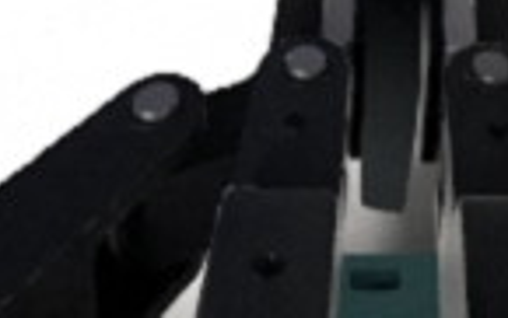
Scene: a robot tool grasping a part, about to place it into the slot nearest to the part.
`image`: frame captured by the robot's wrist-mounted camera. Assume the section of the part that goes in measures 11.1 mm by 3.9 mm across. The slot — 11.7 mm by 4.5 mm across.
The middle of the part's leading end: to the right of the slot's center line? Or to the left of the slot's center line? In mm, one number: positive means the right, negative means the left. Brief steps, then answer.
Leading end at [382, 206], slot at [375, 280]
Gap along the axis ≈ 29.6 mm
Pushed straight in, it lands at [378, 284]
Its miss has a component of 3.0 px to the right
Scale that way ≈ 4.32 px/mm
Offset = 3.0 / 4.32 = 0.7 mm
Final answer: 0.7
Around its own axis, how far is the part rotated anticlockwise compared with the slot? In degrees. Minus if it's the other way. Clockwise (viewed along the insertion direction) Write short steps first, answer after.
Across its leading end, its midline runs from [361, 202] to [404, 210]
Matched to the slot, that would run from [360, 206] to [404, 206]
So it's rolled about 10° clockwise
Final answer: -10
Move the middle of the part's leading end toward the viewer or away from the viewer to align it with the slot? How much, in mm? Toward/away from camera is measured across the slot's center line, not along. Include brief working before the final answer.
Leading end at [382, 206], slot at [375, 280]
Gap along the axis ≈ 29.6 mm
Pushed straight in, it lands at [378, 284]
Its miss has a component of 3.4 px toward the viewer
Scale that way ≈ 4.82 px/mm
Offset = 3.4 / 4.82 = 0.7 mm
Final answer: 0.7 mm away
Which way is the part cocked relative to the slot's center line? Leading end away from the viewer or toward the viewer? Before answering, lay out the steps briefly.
If it were straight, the part would be seen about 31° from end-on
It's seen about 32° from end-on
Its back end leans 32 - 31 = 1° away from the viewer, so its leading end points toward the viewer
Final answer: Toward
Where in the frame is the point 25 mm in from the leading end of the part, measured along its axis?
[388, 128]
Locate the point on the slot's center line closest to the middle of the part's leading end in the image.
[379, 202]
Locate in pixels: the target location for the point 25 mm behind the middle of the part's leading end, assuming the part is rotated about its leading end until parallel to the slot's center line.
[387, 131]
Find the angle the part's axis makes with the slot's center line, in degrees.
2
